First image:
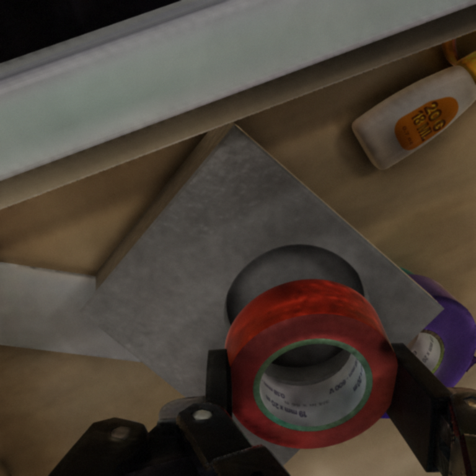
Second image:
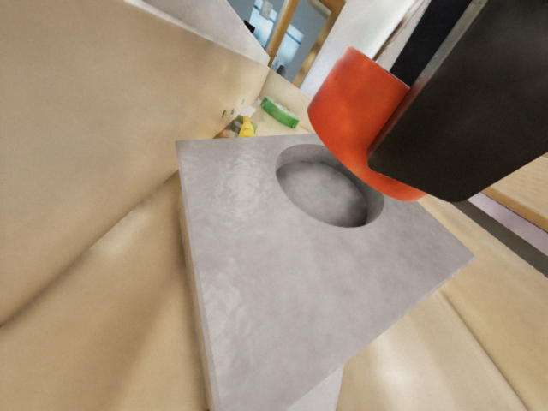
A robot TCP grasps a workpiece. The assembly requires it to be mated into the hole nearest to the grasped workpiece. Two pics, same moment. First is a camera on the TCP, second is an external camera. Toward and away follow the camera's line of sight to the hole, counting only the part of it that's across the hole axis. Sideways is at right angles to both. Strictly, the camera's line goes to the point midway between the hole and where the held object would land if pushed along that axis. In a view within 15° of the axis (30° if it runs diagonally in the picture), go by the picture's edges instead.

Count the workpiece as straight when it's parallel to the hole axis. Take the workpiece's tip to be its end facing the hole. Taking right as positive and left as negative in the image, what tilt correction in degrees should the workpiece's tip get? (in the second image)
11°
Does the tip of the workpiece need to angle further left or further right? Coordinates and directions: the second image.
Further right
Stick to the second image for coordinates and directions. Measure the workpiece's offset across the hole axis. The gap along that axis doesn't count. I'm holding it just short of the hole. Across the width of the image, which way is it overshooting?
To the right.
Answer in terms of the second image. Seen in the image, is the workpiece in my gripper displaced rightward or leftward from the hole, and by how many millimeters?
Rightward, 4 mm
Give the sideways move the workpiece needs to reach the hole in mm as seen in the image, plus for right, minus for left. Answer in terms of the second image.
-4 mm
